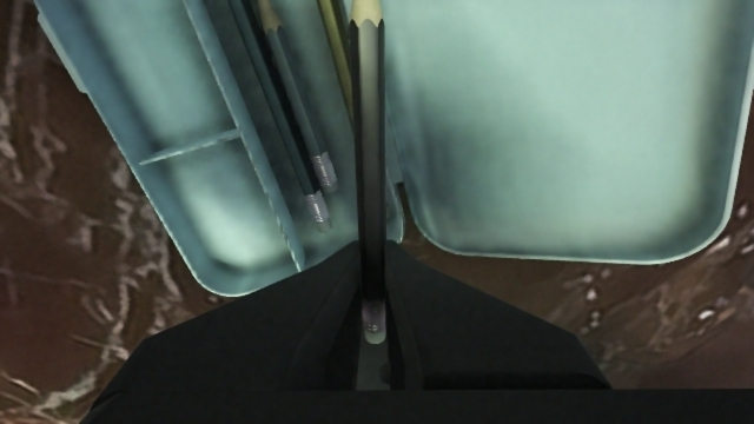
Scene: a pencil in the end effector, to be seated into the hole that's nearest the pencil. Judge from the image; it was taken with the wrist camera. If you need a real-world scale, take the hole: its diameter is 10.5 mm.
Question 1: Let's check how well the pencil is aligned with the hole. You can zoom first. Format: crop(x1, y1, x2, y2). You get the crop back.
crop(280, 224, 480, 424)
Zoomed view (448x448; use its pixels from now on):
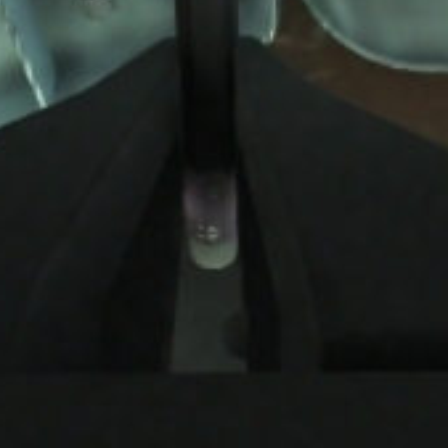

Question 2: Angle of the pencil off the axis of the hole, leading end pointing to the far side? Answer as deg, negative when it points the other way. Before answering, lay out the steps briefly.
If it were straight, the pencil would be seen about 47° from end-on
It's seen about 45° from end-on
Its tail end leans 47 - 45 = 2° to the near side, so its leading end points to the far side
=> 2

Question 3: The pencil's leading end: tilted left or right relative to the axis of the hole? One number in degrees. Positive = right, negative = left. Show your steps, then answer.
Leading end at (213, 254)
30 mm back along its center line: (209, 85)
If it were straight, that would be at (162, 89)
The difference has a component of 45.1 px right
At about 7.6 px/mm, that's 45.1 / 7.6 = 5.9 mm
Its tail end leans asin(5.9 / 30) = 11° that way, so its leading end points left
=> -11

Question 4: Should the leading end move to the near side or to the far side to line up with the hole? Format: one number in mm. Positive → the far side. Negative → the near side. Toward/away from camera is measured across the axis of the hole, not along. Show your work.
Leading end at (213, 254), hole at (252, 331)
Gap along the axis ≈ 19.9 mm
Pushed straight in, it lands at (242, 346)
Its miss has a component of 10.7 px to the near side
Scale that way ≈ 5.11 px/mm
Offset = 10.7 / 5.11 = 2.1 mm
=> 2.1

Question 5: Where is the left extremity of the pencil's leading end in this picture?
(190, 258)

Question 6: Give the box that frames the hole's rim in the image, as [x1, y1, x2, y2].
[220, 304, 284, 359]

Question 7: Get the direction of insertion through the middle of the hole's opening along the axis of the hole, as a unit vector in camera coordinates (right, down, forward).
[0.22, 0.88, 0.43]

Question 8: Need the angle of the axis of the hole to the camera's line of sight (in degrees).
42°

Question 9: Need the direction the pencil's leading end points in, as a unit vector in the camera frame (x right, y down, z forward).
[0.02, 0.89, 0.45]
